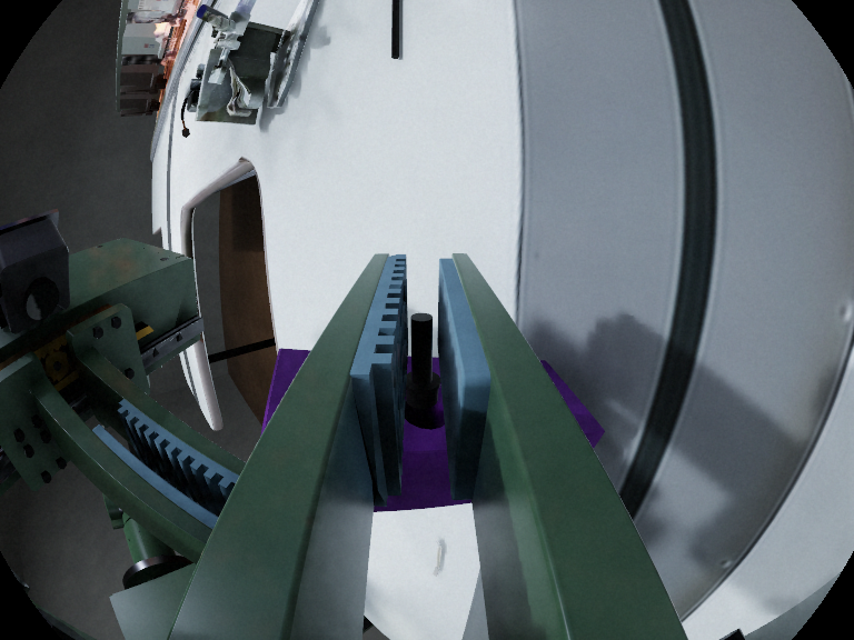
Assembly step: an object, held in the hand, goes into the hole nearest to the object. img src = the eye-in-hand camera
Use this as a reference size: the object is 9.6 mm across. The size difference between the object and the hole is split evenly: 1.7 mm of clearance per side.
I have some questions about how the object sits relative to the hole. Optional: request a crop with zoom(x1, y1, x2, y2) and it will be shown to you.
zoom(320, 270, 510, 460)
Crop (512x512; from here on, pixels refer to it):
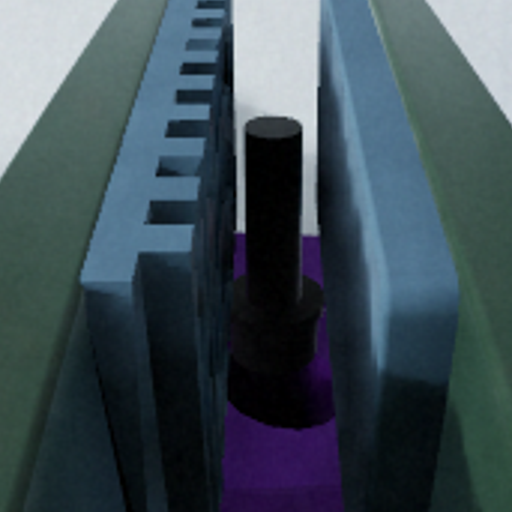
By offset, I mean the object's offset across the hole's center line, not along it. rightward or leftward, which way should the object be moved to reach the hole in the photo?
rightward
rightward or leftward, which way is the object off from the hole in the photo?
leftward
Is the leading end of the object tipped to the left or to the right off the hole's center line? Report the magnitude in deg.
12 degrees right
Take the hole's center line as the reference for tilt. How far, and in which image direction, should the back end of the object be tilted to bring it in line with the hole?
12° to the right
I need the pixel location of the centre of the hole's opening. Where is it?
(282, 383)
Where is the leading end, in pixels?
(273, 347)
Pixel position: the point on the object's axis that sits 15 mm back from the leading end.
(273, 210)
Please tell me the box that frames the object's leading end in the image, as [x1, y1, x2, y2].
[230, 323, 316, 374]
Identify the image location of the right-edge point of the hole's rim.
(345, 399)
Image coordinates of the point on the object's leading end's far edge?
(281, 323)
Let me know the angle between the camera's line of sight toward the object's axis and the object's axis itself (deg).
53
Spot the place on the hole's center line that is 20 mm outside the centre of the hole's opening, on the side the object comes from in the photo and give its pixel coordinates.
(329, 214)
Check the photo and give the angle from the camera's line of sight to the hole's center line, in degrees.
49
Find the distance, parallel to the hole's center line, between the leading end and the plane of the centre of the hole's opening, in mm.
4 mm
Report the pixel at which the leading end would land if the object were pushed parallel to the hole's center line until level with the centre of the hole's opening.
(265, 380)
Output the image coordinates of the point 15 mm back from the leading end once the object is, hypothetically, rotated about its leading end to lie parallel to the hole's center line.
(308, 217)
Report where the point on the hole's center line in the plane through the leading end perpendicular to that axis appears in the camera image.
(291, 351)
